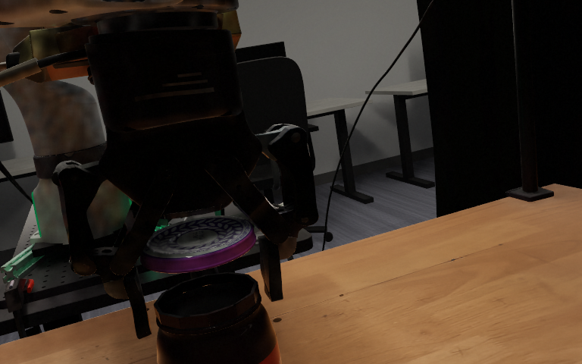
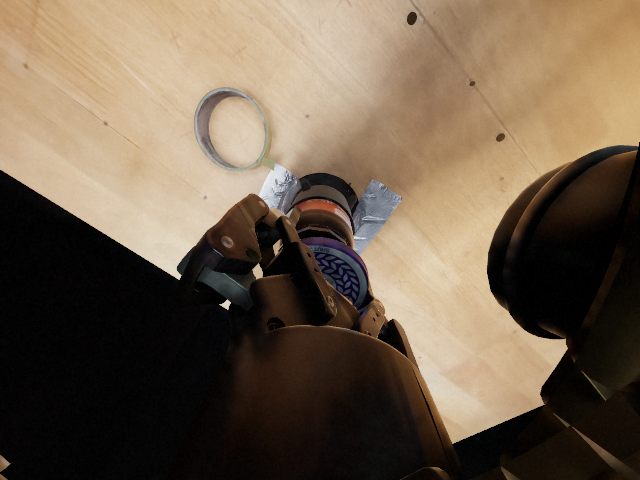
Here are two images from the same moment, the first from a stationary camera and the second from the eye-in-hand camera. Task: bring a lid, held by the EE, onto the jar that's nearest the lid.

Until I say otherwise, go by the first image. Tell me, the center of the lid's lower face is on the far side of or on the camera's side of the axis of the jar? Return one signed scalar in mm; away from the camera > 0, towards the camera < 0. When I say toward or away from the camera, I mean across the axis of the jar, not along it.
5.3
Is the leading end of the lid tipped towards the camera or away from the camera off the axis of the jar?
away
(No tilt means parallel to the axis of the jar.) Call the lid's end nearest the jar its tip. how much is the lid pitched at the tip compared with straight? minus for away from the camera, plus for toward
-3°
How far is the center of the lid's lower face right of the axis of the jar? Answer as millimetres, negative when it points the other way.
1.2
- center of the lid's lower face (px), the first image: [199, 247]
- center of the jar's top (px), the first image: [206, 292]
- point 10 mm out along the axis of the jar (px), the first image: [202, 276]
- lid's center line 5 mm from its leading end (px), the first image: [197, 239]
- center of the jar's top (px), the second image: [314, 264]
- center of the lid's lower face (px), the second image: [319, 280]
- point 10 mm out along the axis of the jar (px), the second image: [313, 271]
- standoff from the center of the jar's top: 25.7 mm
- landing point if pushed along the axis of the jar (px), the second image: [320, 261]
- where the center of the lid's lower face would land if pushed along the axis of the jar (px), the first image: [207, 289]
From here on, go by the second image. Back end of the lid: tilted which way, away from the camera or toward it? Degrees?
Away from the camera, 3°
